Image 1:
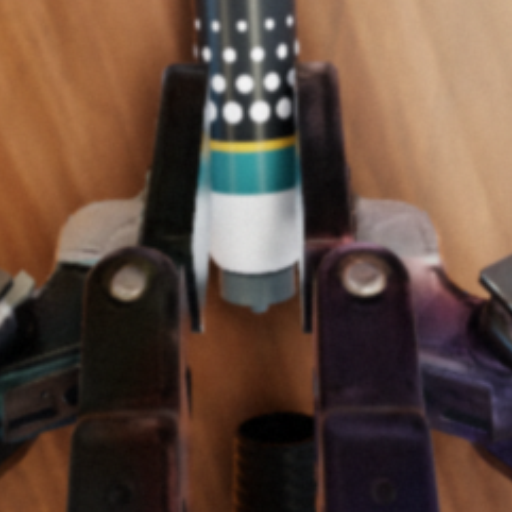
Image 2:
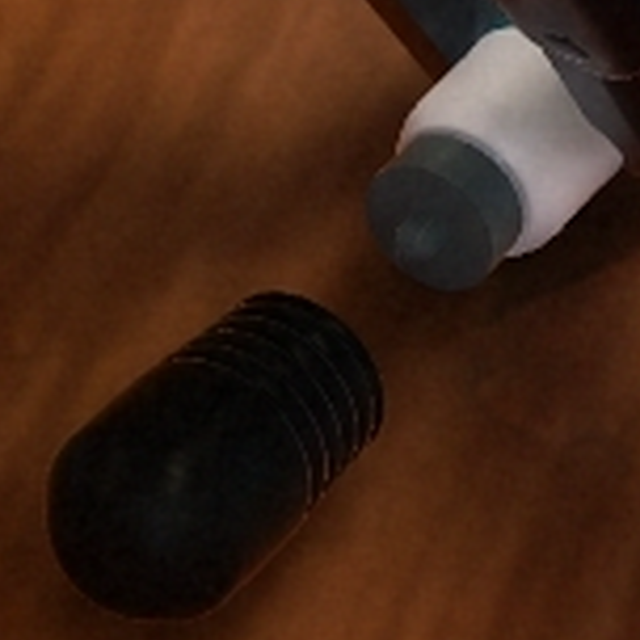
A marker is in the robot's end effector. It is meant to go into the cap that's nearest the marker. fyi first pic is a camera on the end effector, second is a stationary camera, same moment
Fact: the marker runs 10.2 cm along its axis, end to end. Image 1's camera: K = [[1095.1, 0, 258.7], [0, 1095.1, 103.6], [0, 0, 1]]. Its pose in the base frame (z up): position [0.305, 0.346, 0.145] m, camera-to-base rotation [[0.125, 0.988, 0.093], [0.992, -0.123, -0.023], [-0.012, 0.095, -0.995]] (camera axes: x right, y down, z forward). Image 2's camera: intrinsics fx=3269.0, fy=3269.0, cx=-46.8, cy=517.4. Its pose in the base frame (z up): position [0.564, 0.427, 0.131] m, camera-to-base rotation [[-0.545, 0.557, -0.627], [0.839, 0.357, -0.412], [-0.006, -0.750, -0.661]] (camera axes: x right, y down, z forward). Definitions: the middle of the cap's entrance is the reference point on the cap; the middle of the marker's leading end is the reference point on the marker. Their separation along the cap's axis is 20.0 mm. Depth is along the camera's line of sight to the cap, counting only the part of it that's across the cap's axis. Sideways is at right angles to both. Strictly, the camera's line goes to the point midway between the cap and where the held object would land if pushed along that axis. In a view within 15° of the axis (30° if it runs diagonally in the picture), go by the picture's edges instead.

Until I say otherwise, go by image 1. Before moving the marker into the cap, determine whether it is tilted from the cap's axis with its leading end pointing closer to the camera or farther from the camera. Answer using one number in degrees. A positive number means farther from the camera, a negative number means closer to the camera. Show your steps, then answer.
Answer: If it were straight, the marker would be seen about 74° from end-on
It's seen about 68° from end-on
Its back end leans 74 - 68 = 6° closer to the camera, so its leading end points farther from the camera
=> 6

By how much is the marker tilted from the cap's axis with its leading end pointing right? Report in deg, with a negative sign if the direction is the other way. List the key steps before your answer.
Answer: Leading end at [259, 312]
50 mm back along its center line: [244, 17]
If it were straight, that would be at [243, 15]
The difference has a component of 1.3 px right
At about 6.16 px/mm, that's 1.3 / 6.16 = 0.2 mm
Its back end leans asin(0.2 / 50) = 0° that way
=> 0

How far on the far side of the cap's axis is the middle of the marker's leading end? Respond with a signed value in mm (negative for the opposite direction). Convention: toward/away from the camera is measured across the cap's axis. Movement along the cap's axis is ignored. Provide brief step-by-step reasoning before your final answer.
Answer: Image 1: leading end at [259, 312], cap at [279, 428]
Image 2: leading end at [405, 253], cap at [302, 375]
Let g be the gap along the axis, d the offset away from image 1's camera, and s the offset to the right in image 1
s ≈ -2.4 mm
In image 1 it looks 18.8 mm out along the axis: 0.93 g + 0.37 d = 18.8
In image 2 it looks 13.3 mm out along the axis: 0.73 g - 0.59 d + 0.35 s = 13.3
Solving: g = 19.9 mm, d = 0.7 mm
=> 0.7
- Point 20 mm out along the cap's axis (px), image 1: [273, 312]
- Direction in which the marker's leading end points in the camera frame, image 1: [0.05, 0.98, 0.19]
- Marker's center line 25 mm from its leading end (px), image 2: [555, 97]
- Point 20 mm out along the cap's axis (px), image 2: [431, 256]
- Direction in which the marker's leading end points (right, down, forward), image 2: [-0.61, 0.60, -0.53]
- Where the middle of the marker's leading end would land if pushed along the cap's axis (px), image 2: [276, 370]
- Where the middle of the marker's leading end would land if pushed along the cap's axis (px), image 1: [265, 427]

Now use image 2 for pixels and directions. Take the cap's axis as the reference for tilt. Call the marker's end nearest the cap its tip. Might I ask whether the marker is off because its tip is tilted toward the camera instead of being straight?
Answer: No
